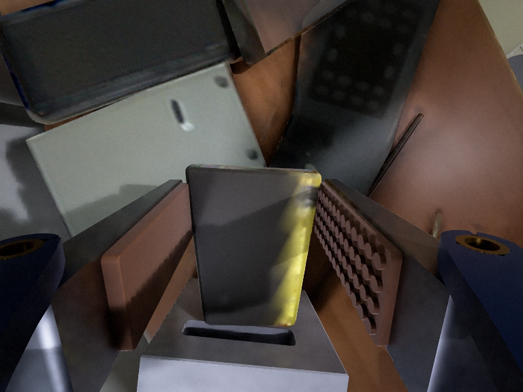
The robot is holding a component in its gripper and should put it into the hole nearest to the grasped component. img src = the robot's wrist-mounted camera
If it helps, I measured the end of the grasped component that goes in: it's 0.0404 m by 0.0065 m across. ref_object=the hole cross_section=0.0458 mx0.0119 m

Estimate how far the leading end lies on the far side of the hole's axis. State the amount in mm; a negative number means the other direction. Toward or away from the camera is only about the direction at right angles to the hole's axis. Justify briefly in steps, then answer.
Leading end at [249, 322], hole at [239, 332]
Gap along the axis ≈ 3.2 mm
Pushed straight in, it lands at [248, 329]
Its miss has a component of 3.6 px farther from the camera
Scale that way ≈ 1.3 px/mm
Offset = 3.6 / 1.3 = 2.8 mm
So: 2.8

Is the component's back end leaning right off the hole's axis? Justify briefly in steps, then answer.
Leading end at [249, 322]
50 mm back along its center line: [253, 210]
If it were straight, that would be at [264, 204]
The difference has a component of 10.7 px left
At about 2.56 px/mm, that's 10.7 / 2.56 = 4.2 mm
Its back end leans asin(4.2 / 50) = 5° that way, so its leading end points right
So: no

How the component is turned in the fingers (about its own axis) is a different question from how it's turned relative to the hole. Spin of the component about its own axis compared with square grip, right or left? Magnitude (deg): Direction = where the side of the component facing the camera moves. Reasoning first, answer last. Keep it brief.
Across its leading end, its midline runs from [205, 321] to [293, 323]
Square in the fingers, that would run from [205, 321] to [293, 322]
So it's rolled about 0°
So: 0 degrees

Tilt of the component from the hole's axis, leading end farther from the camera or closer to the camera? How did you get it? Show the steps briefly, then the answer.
If it were straight, the component would be seen about 63° from end-on
It's seen about 48° from end-on
Its back end leans 63 - 48 = 15° closer to the camera, so its leading end points farther from the camera
So: farther
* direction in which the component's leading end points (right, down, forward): [-0.04, 0.96, 0.29]
